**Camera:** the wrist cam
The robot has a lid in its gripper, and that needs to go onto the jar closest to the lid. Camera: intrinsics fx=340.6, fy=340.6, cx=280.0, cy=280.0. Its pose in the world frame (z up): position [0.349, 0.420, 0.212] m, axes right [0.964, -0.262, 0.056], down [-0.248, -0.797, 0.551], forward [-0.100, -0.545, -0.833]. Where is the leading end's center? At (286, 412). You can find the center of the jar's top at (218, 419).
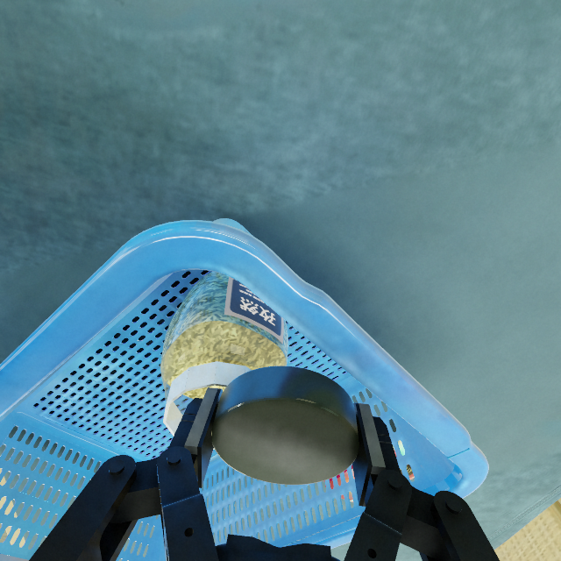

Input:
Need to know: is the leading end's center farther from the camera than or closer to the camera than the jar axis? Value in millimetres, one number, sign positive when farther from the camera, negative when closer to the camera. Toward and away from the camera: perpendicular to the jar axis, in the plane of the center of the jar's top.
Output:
-22
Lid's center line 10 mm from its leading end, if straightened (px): (287, 431)
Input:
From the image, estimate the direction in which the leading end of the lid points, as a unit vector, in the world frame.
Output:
[0.13, -0.05, -0.99]
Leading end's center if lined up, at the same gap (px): (216, 439)
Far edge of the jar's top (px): (220, 450)
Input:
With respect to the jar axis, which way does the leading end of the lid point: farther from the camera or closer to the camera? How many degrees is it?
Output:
0 degrees
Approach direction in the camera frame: [-0.06, -0.55, 0.83]
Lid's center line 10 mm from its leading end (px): (284, 431)
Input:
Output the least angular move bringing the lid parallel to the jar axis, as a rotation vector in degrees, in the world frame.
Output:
[3, 7, 0]
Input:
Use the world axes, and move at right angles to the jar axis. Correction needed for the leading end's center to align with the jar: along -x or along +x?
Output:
-x
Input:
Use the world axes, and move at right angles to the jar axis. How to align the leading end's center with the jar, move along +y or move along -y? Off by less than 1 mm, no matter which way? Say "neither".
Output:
-y
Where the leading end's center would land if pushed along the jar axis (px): (284, 392)
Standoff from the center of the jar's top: 11 mm
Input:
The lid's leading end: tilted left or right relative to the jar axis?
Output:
Right
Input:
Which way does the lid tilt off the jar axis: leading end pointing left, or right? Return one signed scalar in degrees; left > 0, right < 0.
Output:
-8
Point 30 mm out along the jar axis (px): (212, 478)
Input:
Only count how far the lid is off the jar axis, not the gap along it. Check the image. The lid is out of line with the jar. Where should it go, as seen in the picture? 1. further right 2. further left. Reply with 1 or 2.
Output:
2
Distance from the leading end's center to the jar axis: 40 mm
